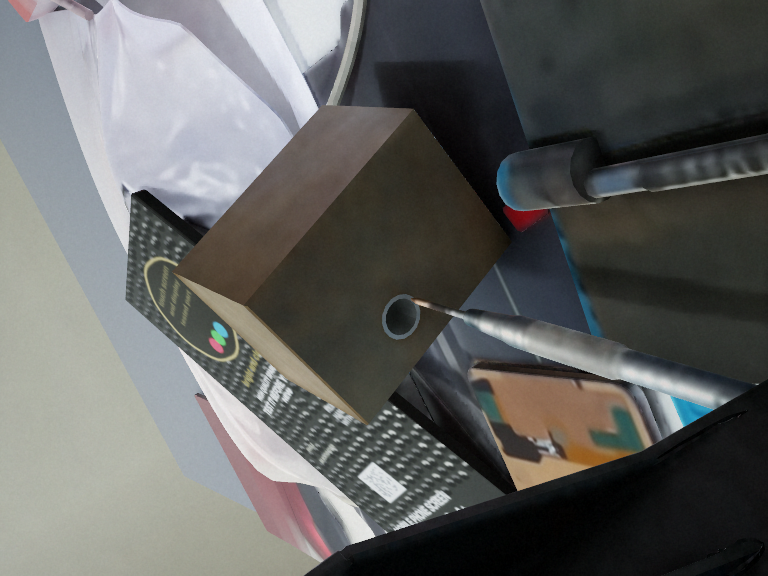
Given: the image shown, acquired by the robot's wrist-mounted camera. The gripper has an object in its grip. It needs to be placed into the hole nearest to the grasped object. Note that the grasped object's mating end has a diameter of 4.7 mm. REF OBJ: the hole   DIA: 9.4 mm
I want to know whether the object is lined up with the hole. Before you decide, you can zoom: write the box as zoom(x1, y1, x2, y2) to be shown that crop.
zoom(360, 220, 490, 350)
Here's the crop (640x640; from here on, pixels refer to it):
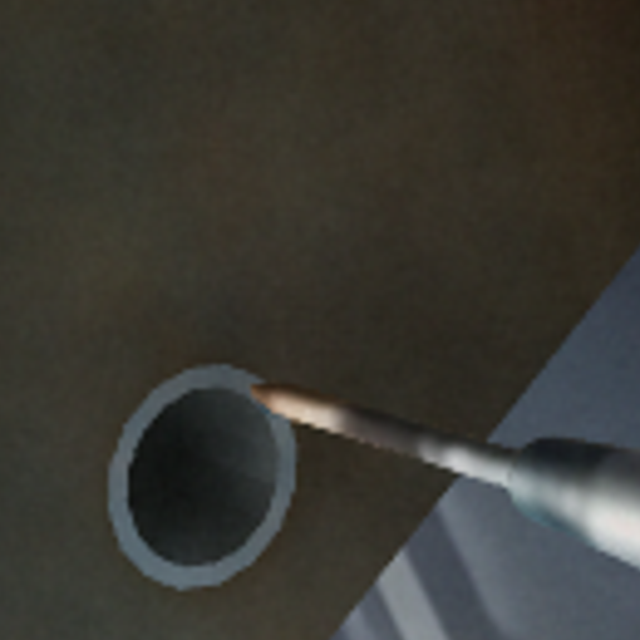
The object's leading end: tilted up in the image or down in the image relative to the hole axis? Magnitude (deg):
1° down
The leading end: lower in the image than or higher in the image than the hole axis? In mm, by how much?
5.1 mm higher
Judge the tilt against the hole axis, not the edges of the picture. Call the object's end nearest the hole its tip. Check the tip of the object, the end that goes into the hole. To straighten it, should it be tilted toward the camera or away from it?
Toward the camera
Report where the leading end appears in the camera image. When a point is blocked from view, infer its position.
x=253, y=389
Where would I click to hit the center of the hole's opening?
x=203, y=477
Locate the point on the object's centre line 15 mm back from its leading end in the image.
x=421, y=440
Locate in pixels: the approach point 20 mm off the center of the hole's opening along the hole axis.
x=440, y=565
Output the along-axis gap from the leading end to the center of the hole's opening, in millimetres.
2.0
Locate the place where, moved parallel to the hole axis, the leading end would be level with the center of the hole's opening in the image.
x=230, y=381
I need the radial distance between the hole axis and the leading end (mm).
5.1
